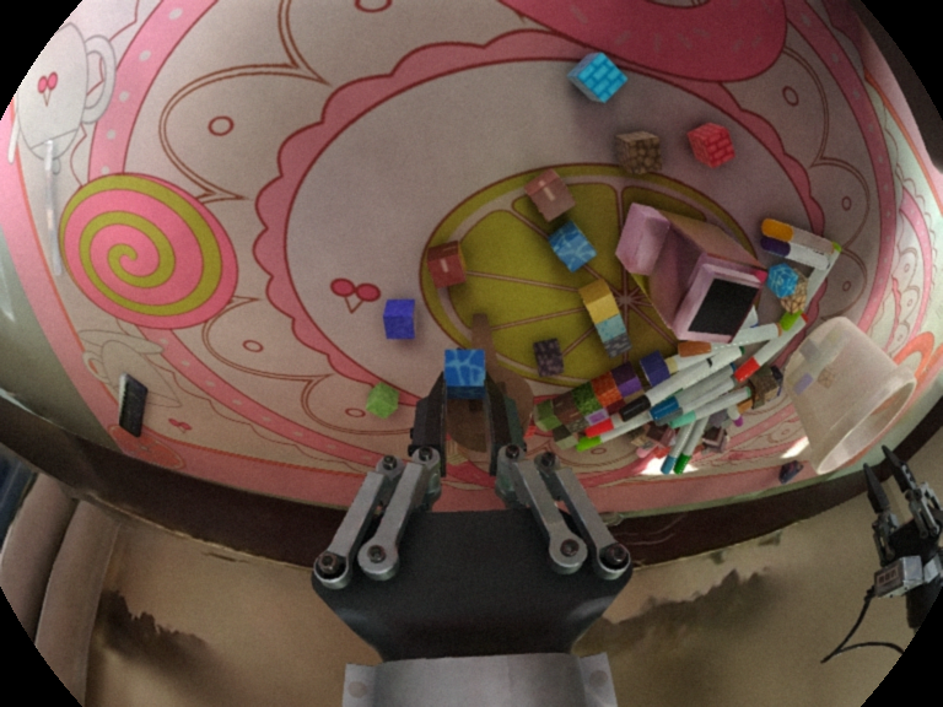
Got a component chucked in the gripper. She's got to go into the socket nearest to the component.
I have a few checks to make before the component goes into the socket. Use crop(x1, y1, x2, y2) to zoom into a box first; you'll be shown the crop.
crop(400, 300, 560, 460)
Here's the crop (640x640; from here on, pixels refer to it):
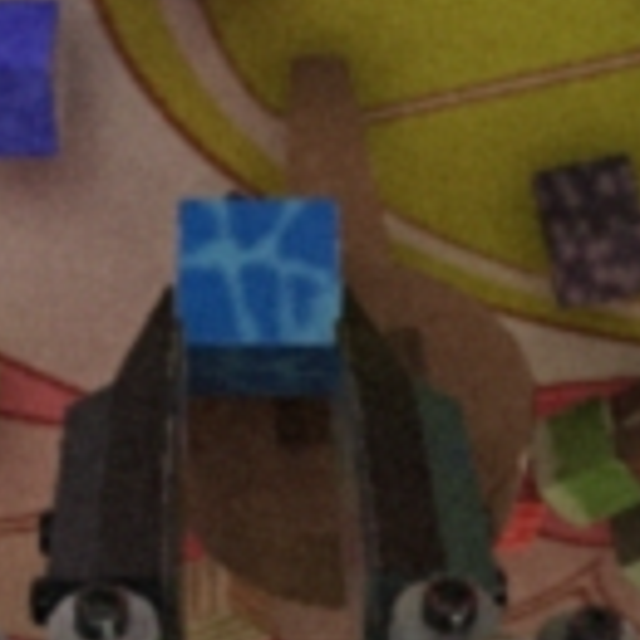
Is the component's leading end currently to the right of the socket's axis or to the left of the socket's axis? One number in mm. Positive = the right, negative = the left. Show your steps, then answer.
Leading end at [255, 328], socket at [351, 385]
Gap along the axis ≈ 9.6 mm
Pushed straight in, it lands at [254, 374]
Its miss has a component of 96.9 px to the left
Scale that way ≈ 7.21 px/mm
Offset = 96.9 / 7.21 = 13.4 mm
Final answer: -13.4
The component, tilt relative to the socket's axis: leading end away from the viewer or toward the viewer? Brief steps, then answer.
If it were straight, the component would be seen about 43° from end-on
It's seen about 21° from end-on
Its back end leans 43 - 21 = 22° toward the viewer, so its leading end points away from the viewer
Final answer: Away
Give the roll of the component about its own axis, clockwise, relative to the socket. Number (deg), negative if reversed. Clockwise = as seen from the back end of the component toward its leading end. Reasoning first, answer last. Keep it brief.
Across its leading end, its midline runs from [181, 327] to [329, 328]
Matched to the socket, that would run from [181, 329] to [329, 327]
So it's rolled about 1° clockwise
Final answer: 1
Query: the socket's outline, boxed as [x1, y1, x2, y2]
[270, 327, 436, 447]
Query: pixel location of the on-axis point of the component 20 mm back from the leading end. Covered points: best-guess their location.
[258, 269]
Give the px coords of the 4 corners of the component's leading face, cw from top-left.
[182, 260], [328, 260], [331, 398], [180, 397]
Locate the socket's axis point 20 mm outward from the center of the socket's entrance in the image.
[360, 285]
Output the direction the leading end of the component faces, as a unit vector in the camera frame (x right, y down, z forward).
[-0.04, 0.43, 0.90]
